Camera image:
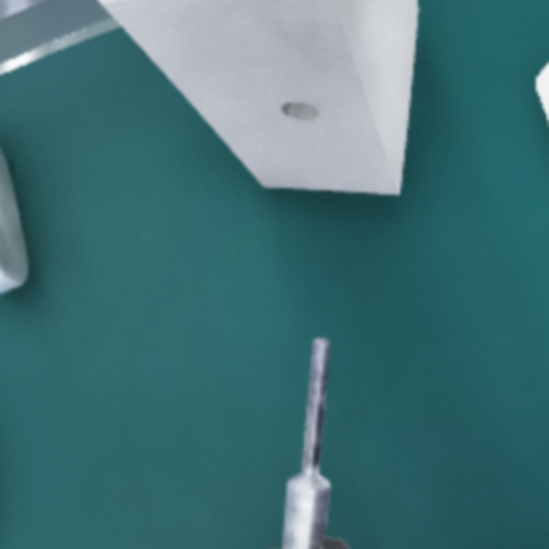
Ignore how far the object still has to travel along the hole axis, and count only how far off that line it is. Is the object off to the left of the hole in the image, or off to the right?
It's off to the right.
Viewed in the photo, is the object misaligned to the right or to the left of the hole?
Right
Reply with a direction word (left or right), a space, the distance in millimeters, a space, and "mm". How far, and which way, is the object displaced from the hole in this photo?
right 8.0 mm
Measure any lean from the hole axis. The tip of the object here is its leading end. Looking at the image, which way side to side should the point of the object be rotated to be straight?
Right
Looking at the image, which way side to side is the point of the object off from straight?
Left
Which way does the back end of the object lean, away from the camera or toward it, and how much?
Away from the camera, 11 degrees.
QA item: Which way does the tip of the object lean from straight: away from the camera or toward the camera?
The tip leans 11° toward the camera.
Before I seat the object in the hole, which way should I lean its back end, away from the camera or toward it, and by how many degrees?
Toward the camera, by 11 degrees.
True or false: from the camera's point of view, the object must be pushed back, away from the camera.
True
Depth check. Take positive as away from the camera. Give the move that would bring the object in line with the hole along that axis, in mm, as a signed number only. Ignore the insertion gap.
+12.5
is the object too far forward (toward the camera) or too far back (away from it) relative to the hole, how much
too far forward, 12.5 mm
